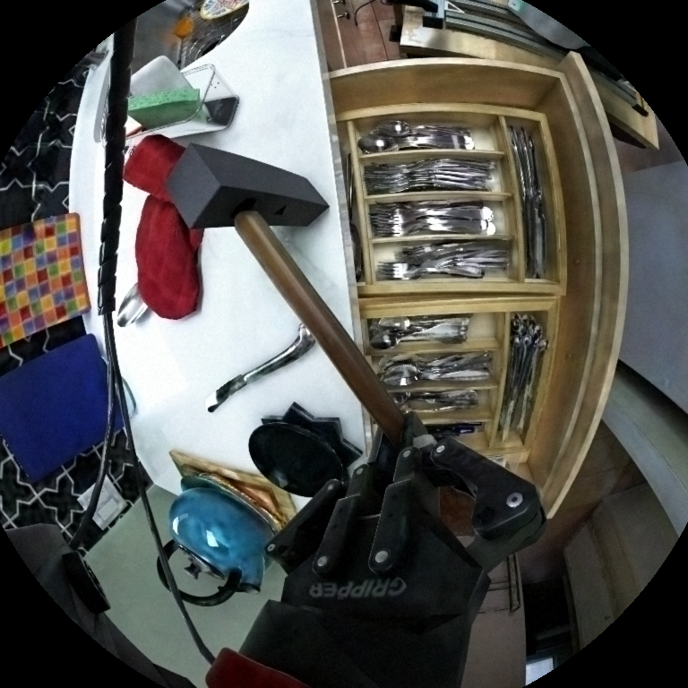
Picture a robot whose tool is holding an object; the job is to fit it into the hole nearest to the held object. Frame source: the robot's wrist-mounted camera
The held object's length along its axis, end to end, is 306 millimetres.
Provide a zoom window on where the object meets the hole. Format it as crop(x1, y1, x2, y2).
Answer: crop(190, 170, 310, 290)
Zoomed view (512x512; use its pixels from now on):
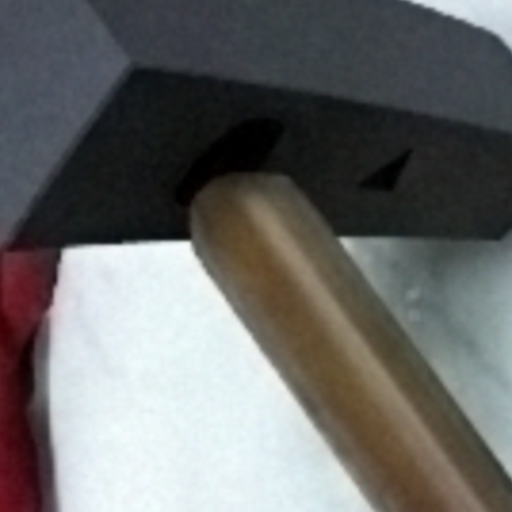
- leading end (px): (226, 194)
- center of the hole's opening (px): (229, 162)
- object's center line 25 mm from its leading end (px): (322, 328)
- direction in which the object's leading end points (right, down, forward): [-0.58, -0.80, -0.16]
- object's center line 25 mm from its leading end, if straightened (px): (322, 327)
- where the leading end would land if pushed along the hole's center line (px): (217, 182)
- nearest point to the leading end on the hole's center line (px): (238, 175)

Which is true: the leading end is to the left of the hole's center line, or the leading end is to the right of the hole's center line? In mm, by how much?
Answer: 2.8 mm left

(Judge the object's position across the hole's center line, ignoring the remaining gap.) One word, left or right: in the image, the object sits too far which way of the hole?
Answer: left

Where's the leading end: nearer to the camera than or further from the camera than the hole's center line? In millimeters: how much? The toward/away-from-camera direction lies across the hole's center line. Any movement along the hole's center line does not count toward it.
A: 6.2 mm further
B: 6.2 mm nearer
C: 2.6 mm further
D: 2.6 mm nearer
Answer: C

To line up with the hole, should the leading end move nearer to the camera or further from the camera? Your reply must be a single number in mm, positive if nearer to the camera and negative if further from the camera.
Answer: 2.6
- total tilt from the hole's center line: 1°
